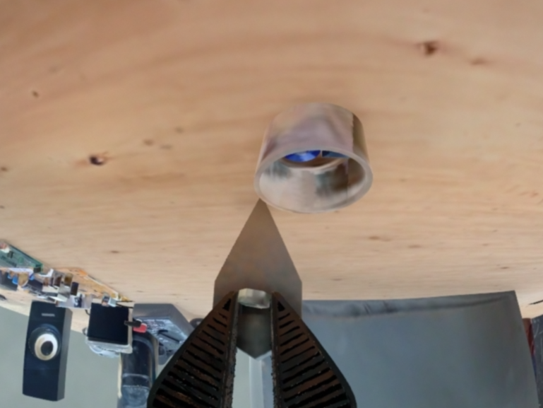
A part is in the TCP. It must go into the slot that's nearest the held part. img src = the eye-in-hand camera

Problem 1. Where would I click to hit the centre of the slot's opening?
(256, 306)

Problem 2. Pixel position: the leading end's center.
(254, 301)

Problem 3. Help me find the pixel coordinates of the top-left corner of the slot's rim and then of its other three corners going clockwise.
(240, 298), (273, 299), (273, 314), (239, 313)

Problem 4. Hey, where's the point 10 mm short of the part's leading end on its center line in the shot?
(253, 296)

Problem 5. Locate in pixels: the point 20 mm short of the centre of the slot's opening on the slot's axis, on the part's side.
(252, 295)

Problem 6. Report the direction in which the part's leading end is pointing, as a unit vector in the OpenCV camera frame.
[-0.03, 0.29, 0.96]

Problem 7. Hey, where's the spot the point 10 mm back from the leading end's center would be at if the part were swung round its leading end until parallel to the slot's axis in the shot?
(252, 295)

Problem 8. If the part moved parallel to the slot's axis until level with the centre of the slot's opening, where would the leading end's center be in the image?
(256, 305)

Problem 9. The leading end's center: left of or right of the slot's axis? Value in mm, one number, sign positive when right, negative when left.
-0.3

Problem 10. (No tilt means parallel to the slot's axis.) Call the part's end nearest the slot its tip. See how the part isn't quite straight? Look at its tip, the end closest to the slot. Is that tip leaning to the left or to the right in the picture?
Left

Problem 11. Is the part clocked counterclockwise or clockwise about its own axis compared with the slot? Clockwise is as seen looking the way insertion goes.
clockwise

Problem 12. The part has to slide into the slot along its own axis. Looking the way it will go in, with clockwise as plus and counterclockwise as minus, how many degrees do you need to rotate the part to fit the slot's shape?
-8°

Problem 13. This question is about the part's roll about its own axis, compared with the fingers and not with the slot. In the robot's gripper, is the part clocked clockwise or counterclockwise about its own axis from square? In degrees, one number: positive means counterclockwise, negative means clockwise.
-9

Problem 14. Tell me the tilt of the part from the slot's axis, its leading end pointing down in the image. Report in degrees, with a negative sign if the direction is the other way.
-3

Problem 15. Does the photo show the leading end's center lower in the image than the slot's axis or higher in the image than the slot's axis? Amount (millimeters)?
0.3 mm higher
